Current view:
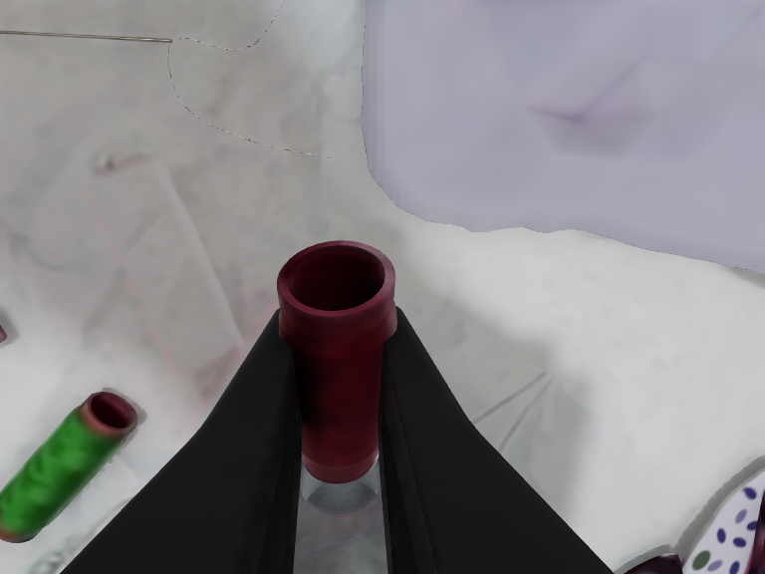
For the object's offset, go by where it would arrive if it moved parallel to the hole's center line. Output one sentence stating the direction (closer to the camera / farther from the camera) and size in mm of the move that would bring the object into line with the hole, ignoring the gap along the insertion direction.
Move it 2.1 mm closer to the camera.
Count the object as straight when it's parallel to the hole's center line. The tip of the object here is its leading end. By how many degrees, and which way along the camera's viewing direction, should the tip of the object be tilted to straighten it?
4.4° toward the camera
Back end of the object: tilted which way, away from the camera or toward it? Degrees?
Toward the camera, 4.4°
